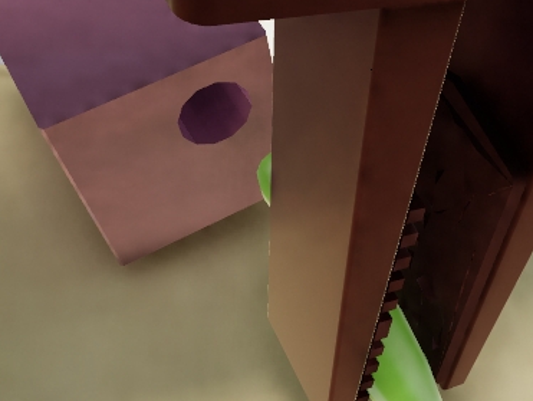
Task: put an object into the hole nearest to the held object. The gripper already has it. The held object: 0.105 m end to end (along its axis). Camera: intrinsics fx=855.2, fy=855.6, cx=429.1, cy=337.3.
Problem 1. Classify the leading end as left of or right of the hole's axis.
Right
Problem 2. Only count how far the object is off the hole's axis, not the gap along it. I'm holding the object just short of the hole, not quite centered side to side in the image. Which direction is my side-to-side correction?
Leftward.
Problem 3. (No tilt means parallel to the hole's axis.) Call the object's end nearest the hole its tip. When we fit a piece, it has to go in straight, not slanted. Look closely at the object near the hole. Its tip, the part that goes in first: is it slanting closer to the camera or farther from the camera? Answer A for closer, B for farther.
B
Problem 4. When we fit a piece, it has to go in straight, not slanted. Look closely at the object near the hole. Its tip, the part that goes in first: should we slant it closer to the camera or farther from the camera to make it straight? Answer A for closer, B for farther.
A
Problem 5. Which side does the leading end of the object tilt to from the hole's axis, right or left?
Right
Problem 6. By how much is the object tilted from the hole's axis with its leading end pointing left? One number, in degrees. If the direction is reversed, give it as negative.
-4
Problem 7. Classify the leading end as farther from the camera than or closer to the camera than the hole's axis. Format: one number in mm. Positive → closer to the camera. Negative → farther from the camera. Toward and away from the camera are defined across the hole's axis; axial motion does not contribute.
-10.6
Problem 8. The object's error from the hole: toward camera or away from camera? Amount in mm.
Away from camera, 10.6 mm.
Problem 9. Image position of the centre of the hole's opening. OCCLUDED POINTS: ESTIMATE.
(215, 114)
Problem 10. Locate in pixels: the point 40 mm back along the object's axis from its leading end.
(380, 347)
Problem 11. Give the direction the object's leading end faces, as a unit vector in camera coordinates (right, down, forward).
[-0.45, -0.77, 0.45]
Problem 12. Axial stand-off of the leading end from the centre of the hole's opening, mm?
7.4 mm
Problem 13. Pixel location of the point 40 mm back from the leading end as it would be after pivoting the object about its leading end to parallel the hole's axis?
(401, 343)
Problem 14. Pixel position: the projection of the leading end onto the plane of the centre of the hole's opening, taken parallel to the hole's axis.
(261, 136)
